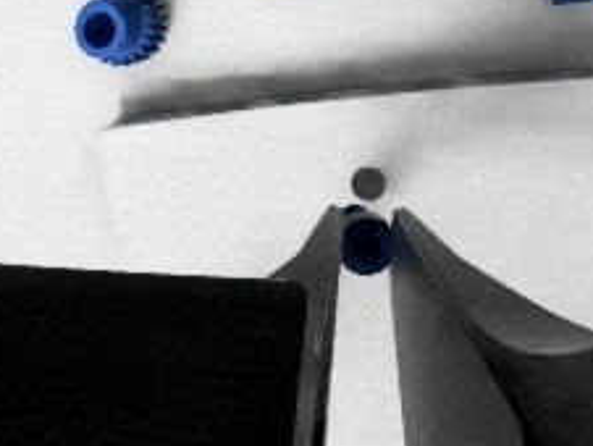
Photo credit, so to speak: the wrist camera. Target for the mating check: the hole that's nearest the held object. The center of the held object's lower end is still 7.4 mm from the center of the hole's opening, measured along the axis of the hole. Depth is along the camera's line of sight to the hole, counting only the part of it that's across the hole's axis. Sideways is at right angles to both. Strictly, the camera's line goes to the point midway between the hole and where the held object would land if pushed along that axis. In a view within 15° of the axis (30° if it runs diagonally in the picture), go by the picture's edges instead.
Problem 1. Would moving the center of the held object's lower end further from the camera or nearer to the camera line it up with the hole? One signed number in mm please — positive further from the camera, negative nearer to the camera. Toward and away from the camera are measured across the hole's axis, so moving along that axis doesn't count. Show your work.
Leading end at [353, 219], hole at [368, 183]
Gap along the axis ≈ 7.4 mm
Pushed straight in, it lands at [357, 210]
Its miss has a component of 28.9 px further from the camera
Scale that way ≈ 3.69 px/mm
Offset = 28.9 / 3.69 = 7.8 mm
=> -7.8
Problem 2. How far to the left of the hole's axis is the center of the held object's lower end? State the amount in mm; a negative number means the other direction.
0.2
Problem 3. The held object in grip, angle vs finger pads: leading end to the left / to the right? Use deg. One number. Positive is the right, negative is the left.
-4
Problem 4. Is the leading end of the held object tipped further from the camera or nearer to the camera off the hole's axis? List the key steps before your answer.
Leading end at [353, 219]
20 mm back along its center line: [362, 238]
If it were straight, that would be at [342, 248]
The difference has a component of 15.9 px nearer to the camera
At about 4.18 px/mm, that's 15.9 / 4.18 = 3.8 mm
Its tail end leans asin(3.8 / 20) = 11° that way, so its leading end points further from the camera
=> Further
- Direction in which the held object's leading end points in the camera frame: [-0.17, -0.20, 0.97]
